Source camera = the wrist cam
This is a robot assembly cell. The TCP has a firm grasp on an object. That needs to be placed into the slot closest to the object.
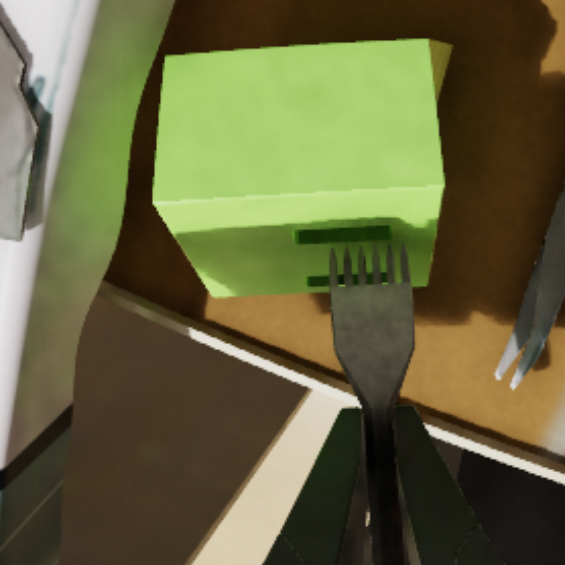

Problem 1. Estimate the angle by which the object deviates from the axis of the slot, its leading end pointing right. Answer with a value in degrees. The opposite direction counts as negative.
-0.6

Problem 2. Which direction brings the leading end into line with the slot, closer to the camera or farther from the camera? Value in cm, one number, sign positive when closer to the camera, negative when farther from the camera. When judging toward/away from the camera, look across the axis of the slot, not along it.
-0.06

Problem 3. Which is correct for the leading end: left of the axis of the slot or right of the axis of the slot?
Right

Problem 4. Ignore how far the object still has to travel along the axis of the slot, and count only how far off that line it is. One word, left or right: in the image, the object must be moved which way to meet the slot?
left

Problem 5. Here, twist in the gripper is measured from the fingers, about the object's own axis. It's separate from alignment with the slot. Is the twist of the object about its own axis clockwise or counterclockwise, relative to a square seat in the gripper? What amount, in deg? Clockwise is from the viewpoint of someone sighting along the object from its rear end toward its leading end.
Clockwise, 5.4°

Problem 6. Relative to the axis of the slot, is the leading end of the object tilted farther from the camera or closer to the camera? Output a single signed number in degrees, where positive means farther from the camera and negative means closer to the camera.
-18.2

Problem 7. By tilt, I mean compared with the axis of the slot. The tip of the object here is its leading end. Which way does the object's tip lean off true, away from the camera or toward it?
Toward

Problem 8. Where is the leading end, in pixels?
[367, 245]

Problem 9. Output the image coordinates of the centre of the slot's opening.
[342, 235]

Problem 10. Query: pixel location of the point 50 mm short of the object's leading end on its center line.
[383, 486]

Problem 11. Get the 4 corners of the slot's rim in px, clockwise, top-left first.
[291, 230], [392, 224], [392, 239], [295, 244]

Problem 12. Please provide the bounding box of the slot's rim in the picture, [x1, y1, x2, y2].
[291, 224, 392, 244]

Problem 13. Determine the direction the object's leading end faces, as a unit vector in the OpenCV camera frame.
[-0.06, -0.99, 0.08]

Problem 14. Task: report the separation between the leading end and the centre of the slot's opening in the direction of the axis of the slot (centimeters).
0.29 cm

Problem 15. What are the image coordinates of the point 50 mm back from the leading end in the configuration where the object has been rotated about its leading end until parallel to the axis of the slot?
[382, 494]

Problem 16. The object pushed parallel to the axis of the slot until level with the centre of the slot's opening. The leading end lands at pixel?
[367, 232]
